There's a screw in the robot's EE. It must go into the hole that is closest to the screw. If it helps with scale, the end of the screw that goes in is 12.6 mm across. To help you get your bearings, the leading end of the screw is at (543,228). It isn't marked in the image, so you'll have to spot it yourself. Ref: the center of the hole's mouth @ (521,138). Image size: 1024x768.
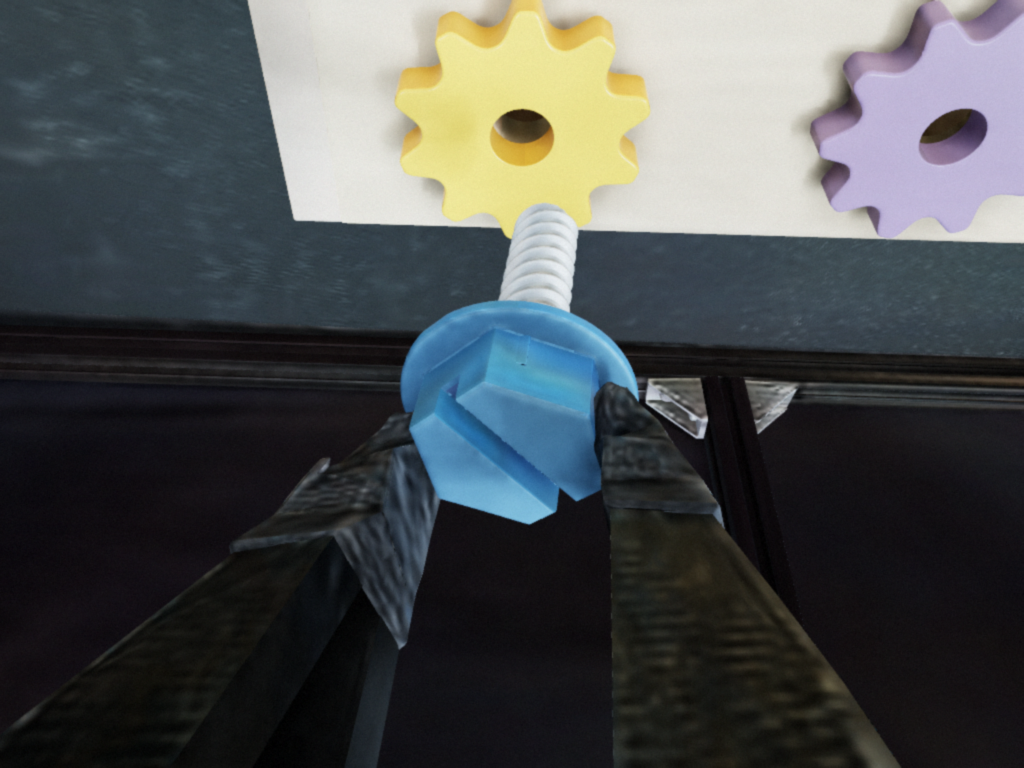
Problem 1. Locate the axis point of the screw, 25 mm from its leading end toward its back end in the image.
(530,307)
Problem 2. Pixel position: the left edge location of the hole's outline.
(489,139)
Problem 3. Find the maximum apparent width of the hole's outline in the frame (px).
64
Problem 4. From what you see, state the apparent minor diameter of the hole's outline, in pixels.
57
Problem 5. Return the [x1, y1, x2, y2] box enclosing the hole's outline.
[489, 109, 553, 166]
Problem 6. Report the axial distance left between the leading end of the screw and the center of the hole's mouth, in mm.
28.9
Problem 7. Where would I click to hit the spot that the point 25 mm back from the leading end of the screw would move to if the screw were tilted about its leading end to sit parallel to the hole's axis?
(545,321)
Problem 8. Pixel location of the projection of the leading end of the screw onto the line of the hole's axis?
(521,223)
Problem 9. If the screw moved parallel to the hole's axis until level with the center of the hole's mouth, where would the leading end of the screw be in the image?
(541,143)
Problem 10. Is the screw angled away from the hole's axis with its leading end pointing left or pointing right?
Right
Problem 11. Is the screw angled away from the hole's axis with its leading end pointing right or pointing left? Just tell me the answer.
Right
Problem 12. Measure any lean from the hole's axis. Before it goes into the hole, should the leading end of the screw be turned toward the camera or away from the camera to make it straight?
toward
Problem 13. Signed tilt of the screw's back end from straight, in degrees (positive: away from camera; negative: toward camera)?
-7°
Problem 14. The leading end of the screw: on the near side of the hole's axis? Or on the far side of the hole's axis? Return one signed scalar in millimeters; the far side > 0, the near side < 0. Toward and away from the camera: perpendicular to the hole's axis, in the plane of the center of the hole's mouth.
1.2
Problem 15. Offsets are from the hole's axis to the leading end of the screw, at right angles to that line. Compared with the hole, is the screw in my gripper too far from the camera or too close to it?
It's too far from the camera.
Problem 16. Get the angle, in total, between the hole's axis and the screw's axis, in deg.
9
